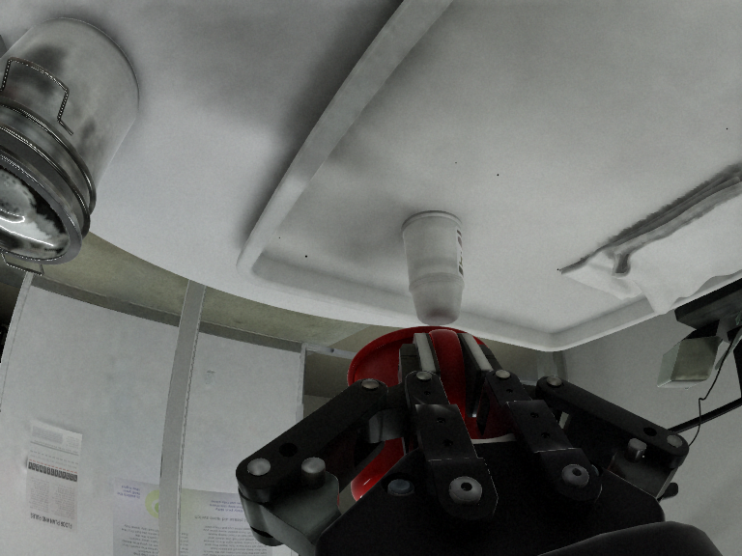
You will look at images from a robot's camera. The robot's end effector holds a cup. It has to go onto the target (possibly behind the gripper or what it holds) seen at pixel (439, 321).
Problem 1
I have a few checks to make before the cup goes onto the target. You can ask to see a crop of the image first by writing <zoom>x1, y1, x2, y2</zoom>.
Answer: <zoom>290, 250, 540, 500</zoom>
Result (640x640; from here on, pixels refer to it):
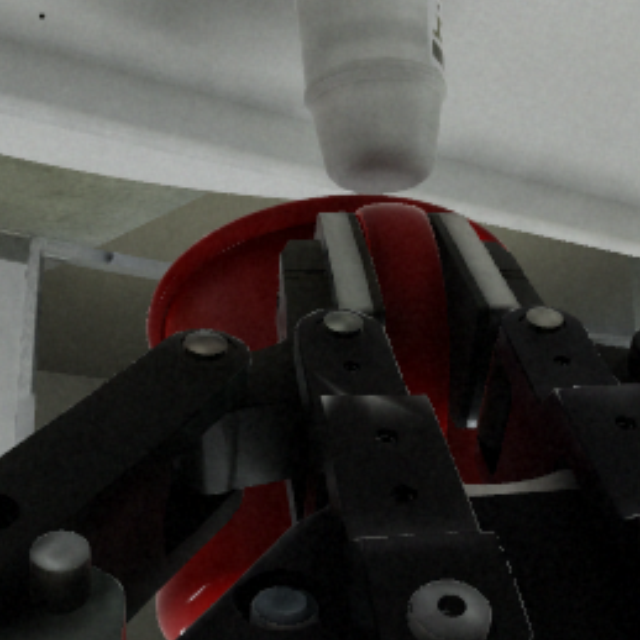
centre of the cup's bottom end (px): (337, 322)
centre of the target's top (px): (381, 182)
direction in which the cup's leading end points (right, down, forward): [0.02, -0.60, 0.80]
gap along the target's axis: 35 mm
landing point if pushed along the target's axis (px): (333, 186)

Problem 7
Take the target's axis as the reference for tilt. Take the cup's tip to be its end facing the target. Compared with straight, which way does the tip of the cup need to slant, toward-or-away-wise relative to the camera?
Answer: Toward the camera

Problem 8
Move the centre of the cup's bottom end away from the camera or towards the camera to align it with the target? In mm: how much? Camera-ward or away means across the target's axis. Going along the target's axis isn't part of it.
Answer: 1 mm towards

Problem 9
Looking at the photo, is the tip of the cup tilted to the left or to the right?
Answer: To the left.

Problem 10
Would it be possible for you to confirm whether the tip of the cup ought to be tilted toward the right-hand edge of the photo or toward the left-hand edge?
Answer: It ought to be tilted toward the right-hand edge.
